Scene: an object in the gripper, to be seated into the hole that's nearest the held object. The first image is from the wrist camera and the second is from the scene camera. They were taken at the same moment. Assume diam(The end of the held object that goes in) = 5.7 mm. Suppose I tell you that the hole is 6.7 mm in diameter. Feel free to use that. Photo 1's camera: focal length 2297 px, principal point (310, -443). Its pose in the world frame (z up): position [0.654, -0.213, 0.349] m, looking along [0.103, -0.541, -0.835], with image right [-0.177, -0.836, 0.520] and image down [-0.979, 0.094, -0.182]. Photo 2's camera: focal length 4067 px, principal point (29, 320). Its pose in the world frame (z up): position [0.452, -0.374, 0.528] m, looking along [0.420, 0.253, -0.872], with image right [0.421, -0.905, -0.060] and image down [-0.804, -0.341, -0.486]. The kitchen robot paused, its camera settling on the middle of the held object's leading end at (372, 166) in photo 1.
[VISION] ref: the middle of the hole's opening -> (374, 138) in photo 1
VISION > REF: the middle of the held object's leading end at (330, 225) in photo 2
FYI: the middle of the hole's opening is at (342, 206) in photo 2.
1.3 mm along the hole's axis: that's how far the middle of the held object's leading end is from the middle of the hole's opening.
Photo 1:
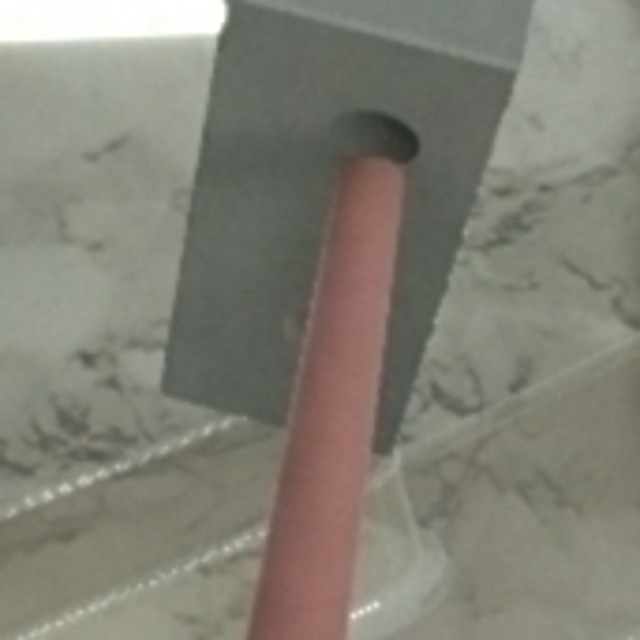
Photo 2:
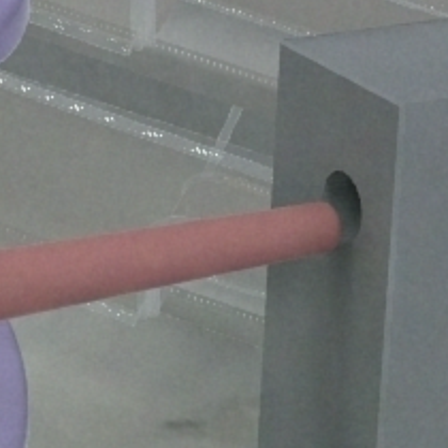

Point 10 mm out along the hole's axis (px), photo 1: (346, 259)
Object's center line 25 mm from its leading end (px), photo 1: (318, 498)
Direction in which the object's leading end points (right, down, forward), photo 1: [0.16, -0.66, 0.73]
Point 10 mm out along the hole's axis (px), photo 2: (248, 221)
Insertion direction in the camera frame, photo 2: [0.88, -0.14, 0.45]
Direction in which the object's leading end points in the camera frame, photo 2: [0.85, -0.16, 0.50]
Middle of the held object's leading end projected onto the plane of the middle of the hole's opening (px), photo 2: (343, 223)
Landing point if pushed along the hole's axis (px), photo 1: (376, 150)
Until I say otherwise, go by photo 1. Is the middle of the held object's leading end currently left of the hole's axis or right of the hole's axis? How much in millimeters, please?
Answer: 0 mm
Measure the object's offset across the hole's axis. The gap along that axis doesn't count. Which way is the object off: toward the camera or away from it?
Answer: Away from the camera, 2 mm.
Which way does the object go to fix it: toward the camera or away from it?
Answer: Toward the camera, 2 mm.
